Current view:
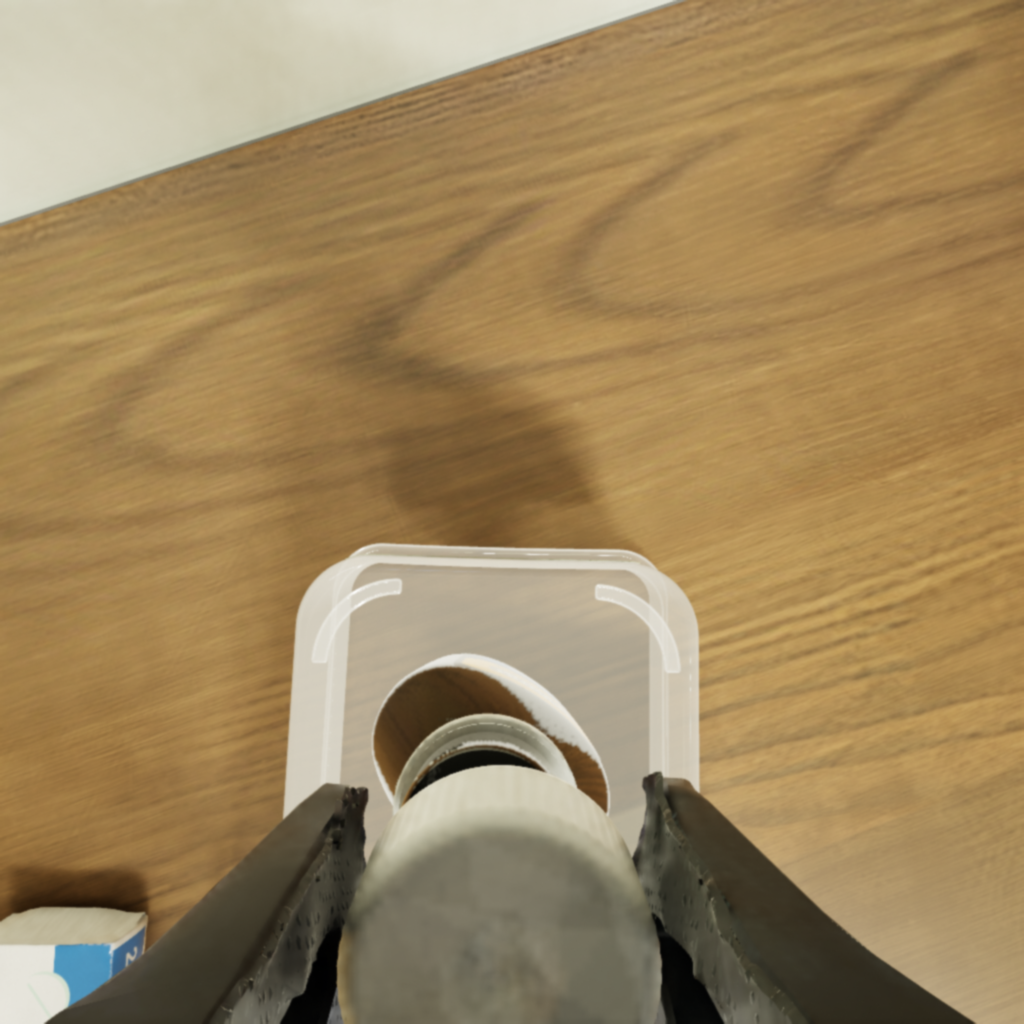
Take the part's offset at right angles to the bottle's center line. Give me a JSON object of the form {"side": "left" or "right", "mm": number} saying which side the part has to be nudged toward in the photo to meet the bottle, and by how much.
{"side": "left", "mm": 2.7}

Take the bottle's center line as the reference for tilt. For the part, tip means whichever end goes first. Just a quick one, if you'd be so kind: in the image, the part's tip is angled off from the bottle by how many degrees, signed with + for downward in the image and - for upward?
-4°

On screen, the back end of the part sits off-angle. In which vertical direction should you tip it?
Up

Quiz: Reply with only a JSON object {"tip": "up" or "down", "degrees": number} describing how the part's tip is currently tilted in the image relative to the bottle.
{"tip": "up", "degrees": 4}
